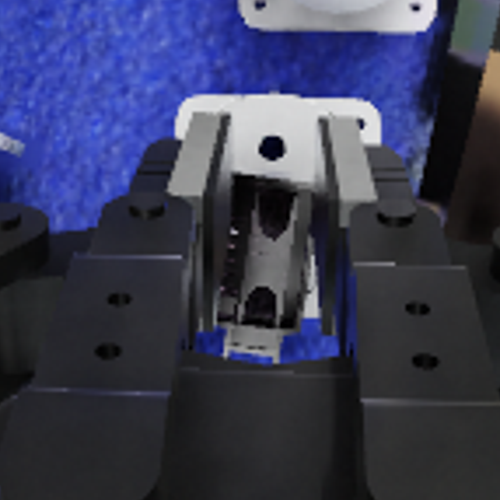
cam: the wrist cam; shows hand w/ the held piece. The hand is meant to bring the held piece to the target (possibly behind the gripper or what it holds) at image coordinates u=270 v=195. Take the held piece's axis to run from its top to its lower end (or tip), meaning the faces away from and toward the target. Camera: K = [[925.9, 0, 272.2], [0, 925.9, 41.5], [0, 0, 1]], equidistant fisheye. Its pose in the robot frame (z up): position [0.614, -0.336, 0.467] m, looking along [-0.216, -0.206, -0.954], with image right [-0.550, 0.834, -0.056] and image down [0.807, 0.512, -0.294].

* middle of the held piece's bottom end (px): (262, 257)
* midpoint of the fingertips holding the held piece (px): (272, 182)
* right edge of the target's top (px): (376, 193)
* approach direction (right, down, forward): [0.06, 0.29, 0.95]
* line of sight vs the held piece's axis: 15°
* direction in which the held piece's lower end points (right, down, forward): [0.01, -0.03, 1.00]
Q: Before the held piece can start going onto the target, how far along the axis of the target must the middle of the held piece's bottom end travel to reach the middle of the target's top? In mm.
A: Can't tell exactly when looking along the axis: roughly 0 to 17 mm. A look from the side would help.
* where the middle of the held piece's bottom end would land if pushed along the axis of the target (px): (264, 259)
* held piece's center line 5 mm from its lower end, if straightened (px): (260, 255)
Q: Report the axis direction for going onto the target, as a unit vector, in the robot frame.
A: [0.00, 0.00, -1.00]
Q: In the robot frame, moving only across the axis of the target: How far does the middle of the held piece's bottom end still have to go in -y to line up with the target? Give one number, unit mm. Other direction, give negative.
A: 6.1
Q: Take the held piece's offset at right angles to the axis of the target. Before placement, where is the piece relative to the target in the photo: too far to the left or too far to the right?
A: It's too far to the left.
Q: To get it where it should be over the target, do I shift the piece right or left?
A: right
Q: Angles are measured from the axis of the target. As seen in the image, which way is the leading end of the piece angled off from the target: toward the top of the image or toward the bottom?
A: top
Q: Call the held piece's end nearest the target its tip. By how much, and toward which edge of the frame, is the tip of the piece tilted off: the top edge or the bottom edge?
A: 19° toward the top edge
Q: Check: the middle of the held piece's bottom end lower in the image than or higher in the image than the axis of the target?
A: lower
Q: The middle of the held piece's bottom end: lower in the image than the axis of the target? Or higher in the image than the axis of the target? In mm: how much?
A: lower, 12.6 mm
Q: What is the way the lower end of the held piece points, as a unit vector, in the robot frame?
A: [-0.25, -0.21, -0.95]
